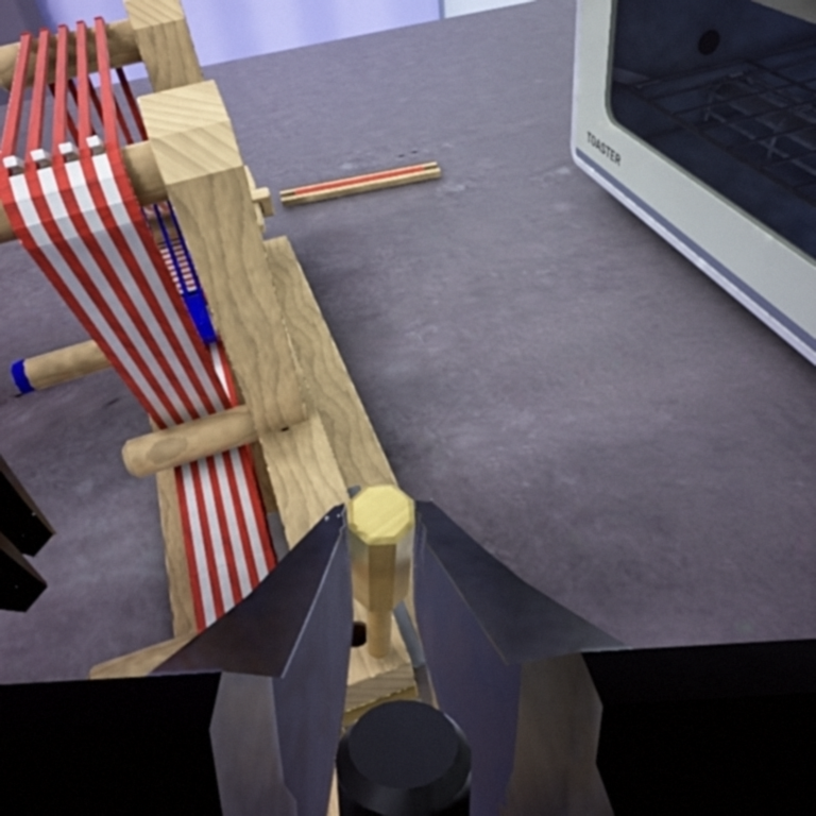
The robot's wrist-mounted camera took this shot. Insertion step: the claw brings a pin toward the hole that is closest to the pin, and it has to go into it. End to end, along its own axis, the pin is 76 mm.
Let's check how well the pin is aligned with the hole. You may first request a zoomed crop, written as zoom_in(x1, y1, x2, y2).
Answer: zoom_in(310, 550, 450, 690)
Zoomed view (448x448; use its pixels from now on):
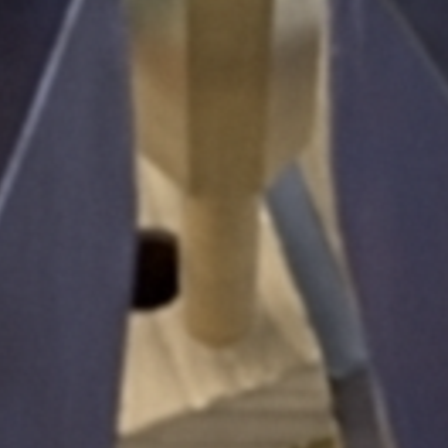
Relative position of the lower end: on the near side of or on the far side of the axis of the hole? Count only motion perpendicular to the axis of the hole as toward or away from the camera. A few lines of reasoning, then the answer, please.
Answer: Lower end at (218, 316), hole at (147, 268)
Gap along the axis ≈ 1.9 mm
Pushed straight in, it lands at (221, 327)
Its miss has a component of 79.3 px to the near side
Scale that way ≈ 11.03 px/mm
Offset = 79.3 / 11.03 = 7.2 mm
Answer: near side
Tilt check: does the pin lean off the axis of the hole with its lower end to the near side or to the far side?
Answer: far side
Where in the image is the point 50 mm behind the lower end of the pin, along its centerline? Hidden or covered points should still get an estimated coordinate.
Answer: (223, 66)
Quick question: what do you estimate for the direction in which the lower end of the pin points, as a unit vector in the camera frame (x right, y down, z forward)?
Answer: [-0.04, 0.58, 0.82]
